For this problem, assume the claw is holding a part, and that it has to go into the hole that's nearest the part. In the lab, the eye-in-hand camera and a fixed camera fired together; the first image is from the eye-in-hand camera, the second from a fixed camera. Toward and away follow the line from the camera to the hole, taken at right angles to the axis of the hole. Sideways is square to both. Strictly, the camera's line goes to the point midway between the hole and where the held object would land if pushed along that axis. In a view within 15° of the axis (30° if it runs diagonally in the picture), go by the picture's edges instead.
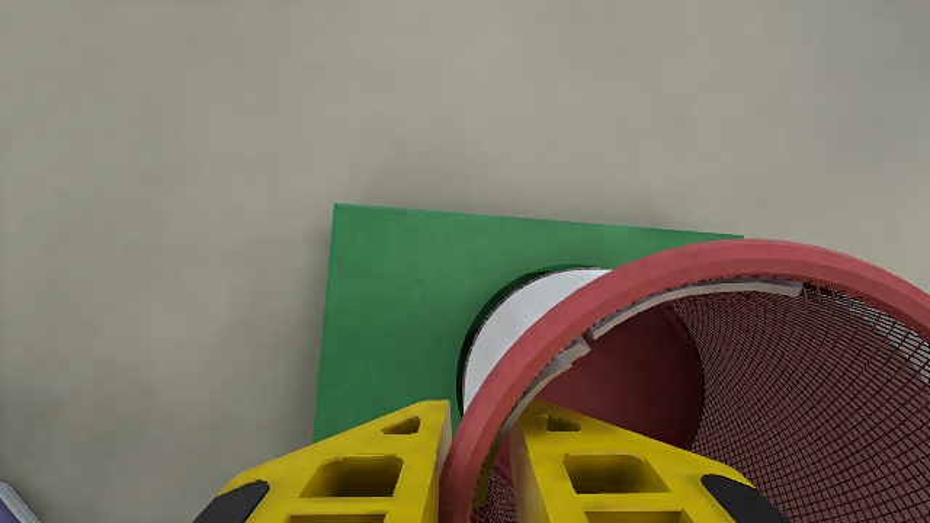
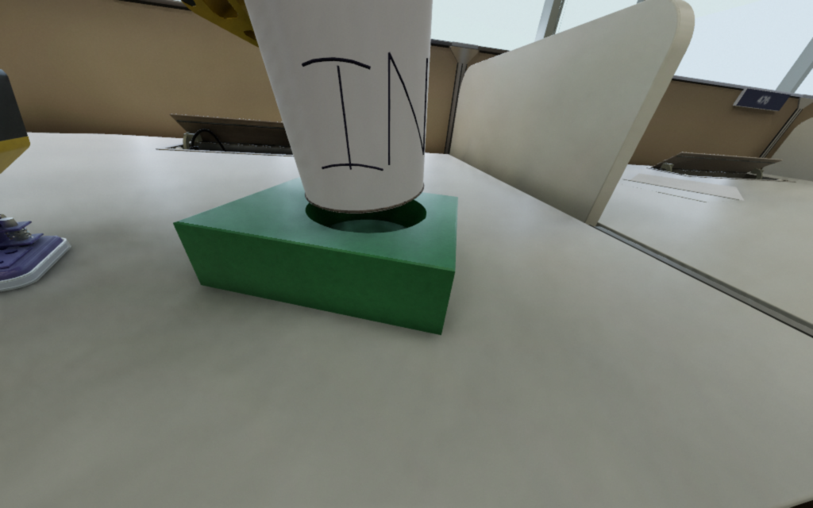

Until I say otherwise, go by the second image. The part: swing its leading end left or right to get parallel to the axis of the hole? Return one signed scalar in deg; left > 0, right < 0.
6

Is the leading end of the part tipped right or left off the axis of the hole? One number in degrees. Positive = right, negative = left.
6

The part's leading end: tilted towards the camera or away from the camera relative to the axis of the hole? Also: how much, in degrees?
5 deg away

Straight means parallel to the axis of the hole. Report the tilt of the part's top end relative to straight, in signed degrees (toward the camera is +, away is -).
+5°
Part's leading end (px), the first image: (583, 389)
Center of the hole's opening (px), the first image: (575, 383)
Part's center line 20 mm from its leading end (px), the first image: (601, 406)
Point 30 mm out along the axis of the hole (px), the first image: (606, 395)
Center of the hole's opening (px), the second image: (368, 207)
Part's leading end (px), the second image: (366, 188)
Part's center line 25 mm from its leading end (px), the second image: (361, 150)
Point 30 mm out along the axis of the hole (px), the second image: (368, 163)
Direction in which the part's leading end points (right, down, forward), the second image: [0.02, 0.80, 0.60]
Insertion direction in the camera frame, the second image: [-0.08, 0.86, 0.51]
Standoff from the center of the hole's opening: 14 mm
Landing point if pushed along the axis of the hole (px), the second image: (366, 207)
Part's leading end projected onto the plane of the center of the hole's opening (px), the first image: (571, 383)
